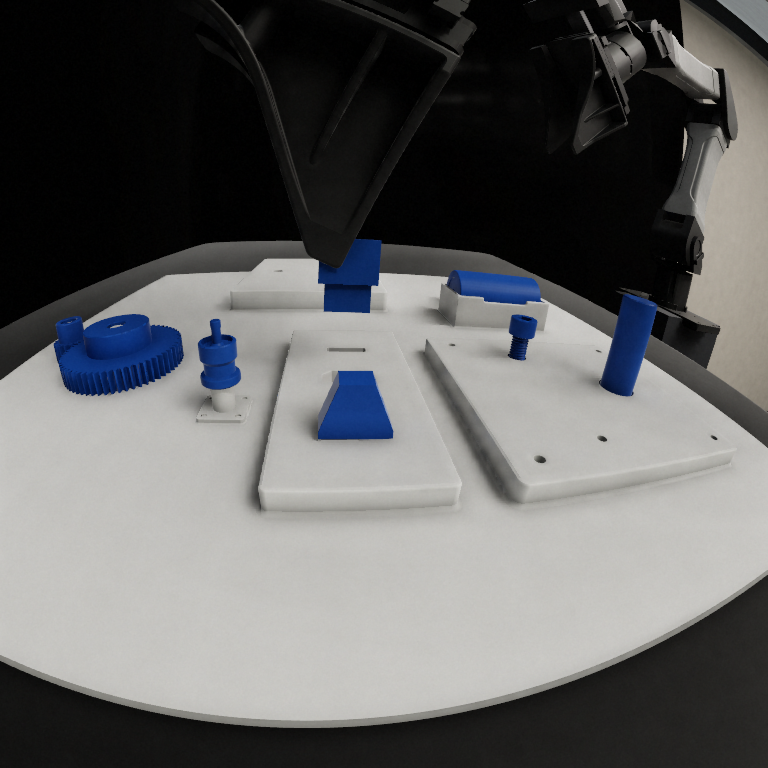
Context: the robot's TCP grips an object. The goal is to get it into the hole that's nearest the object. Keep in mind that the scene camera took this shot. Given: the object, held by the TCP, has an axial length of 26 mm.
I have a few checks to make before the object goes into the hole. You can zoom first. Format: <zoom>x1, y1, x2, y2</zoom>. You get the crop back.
<zoom>230, 230, 450, 450</zoom>
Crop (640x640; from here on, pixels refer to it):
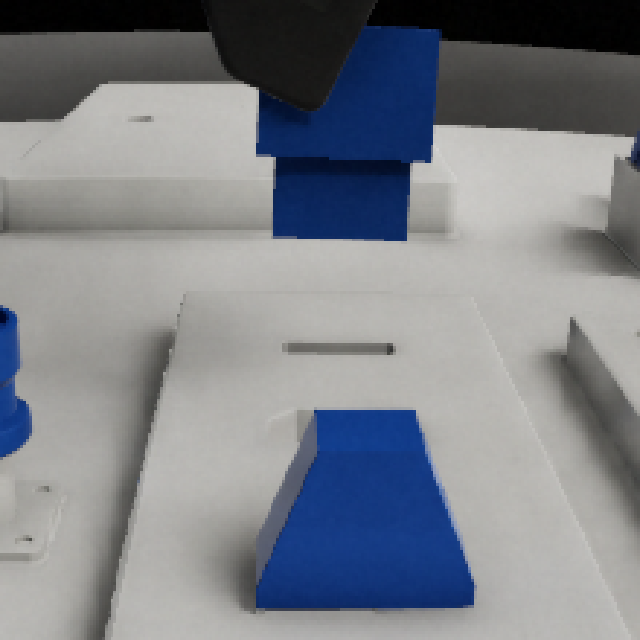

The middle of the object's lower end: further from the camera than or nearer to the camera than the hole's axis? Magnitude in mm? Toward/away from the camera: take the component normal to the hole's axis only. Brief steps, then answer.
Leading end at (339, 233), hole at (341, 424)
Gap along the axis ≈ 23.1 mm
Pushed straight in, it lands at (333, 400)
Its miss has a component of 24.1 px further from the camera
Scale that way ≈ 3.18 px/mm
Offset = 24.1 / 3.18 = 7.6 mm
Answer: further, 7.6 mm

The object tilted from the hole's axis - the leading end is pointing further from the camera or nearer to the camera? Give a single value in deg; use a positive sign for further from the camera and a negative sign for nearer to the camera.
-4

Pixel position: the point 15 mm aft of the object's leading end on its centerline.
(344, 115)

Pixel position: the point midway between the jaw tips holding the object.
(268, 87)

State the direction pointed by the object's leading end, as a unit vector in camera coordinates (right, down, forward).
[-0.07, 0.93, 0.37]

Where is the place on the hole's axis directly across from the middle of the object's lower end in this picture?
(347, 250)

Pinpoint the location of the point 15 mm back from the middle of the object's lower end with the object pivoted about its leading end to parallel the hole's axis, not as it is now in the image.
(344, 116)

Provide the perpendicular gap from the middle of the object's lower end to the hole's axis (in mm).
7.7 mm
